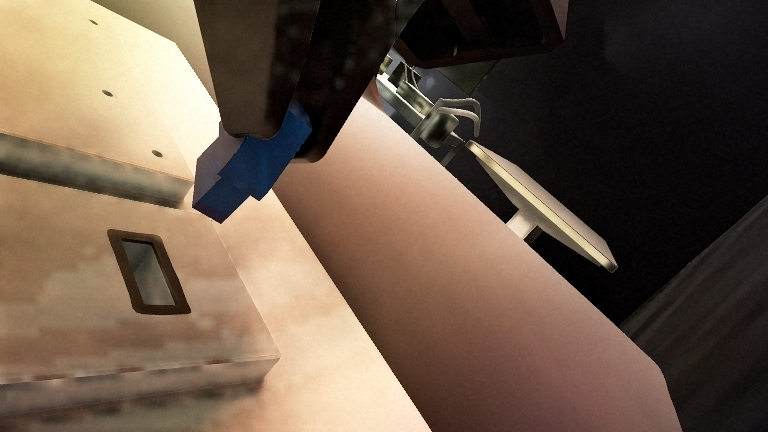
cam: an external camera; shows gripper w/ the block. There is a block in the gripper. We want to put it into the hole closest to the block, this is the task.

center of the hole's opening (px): (149, 270)
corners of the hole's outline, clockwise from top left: (119, 237), (153, 241), (179, 305), (144, 304)
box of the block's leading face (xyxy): [191, 158, 222, 224]
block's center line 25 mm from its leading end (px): (289, 107)
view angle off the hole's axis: 52.9 degrees
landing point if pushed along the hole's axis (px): (158, 263)

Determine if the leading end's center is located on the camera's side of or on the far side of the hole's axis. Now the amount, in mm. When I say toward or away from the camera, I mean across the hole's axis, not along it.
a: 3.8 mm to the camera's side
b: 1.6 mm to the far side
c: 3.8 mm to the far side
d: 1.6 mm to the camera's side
c

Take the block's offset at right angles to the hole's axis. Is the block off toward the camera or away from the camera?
away from the camera

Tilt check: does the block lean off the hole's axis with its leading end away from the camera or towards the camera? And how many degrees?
away, 1.7 degrees

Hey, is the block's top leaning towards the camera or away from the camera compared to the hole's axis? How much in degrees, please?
towards, 1.7 degrees

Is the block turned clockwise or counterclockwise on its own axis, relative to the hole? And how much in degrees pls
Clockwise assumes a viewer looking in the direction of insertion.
clockwise, 20.9 degrees

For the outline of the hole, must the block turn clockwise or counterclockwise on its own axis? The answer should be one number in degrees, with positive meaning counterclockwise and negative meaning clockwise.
+20.9

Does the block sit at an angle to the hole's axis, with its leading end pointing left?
yes

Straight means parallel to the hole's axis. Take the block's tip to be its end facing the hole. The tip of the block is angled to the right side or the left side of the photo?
It is angled to the left side.

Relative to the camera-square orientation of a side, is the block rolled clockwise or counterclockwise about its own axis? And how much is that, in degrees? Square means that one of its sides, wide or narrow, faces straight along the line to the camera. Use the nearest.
counterclockwise, 20.6 degrees
